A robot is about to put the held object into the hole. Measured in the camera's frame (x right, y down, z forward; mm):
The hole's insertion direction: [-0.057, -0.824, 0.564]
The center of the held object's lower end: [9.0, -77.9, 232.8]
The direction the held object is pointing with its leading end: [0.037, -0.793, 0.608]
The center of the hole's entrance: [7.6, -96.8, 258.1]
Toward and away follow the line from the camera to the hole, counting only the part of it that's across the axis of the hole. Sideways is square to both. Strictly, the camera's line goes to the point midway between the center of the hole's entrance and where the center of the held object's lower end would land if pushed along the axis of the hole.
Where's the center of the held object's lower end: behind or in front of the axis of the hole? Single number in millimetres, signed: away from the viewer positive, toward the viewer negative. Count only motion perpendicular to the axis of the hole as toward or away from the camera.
-10.2

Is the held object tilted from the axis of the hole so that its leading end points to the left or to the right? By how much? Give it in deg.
Right, 5°

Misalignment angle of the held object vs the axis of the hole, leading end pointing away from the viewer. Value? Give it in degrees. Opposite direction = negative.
4
